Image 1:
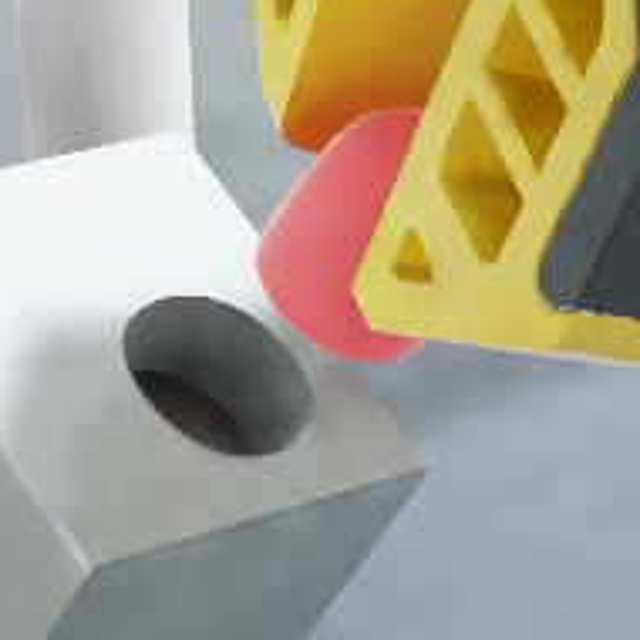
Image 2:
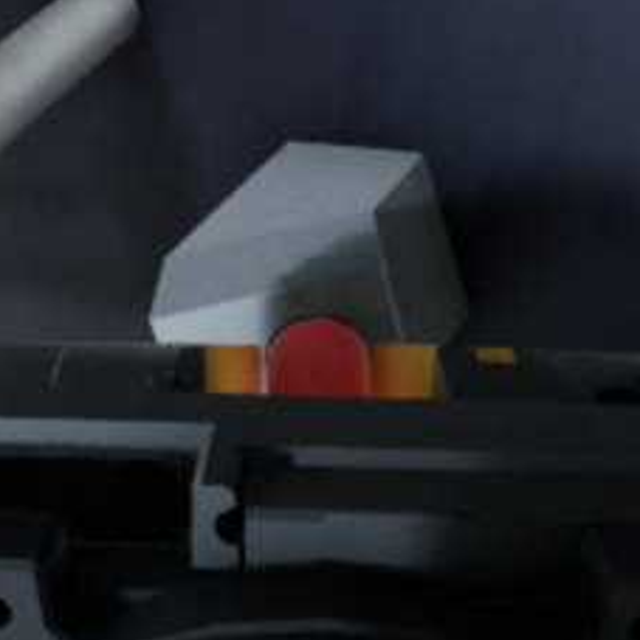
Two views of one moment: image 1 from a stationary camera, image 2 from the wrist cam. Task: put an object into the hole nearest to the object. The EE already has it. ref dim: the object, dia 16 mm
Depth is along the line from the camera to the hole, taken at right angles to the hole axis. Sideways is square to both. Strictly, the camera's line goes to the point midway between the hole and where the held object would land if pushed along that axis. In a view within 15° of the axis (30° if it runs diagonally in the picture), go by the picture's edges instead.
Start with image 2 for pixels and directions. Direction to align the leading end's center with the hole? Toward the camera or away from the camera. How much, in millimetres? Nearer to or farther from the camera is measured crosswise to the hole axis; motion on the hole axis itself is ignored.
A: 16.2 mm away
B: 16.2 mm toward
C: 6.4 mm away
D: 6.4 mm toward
C

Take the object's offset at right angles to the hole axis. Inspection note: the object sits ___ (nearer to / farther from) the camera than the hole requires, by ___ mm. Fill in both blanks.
Nearer to, 6.4 mm

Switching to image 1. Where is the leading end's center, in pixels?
(339, 293)

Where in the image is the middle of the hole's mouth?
(218, 374)

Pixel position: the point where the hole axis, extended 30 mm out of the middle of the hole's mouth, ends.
(379, 137)

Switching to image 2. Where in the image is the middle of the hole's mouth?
(316, 360)

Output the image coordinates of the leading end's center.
(318, 361)

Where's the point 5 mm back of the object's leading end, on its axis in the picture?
(318, 377)

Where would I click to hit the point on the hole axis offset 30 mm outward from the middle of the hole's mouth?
(318, 465)

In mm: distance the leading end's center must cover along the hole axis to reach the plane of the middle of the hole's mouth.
10.9 mm

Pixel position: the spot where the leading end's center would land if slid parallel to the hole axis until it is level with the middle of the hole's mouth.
(317, 327)

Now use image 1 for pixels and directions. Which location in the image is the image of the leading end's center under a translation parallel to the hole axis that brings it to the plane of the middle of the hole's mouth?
(282, 375)
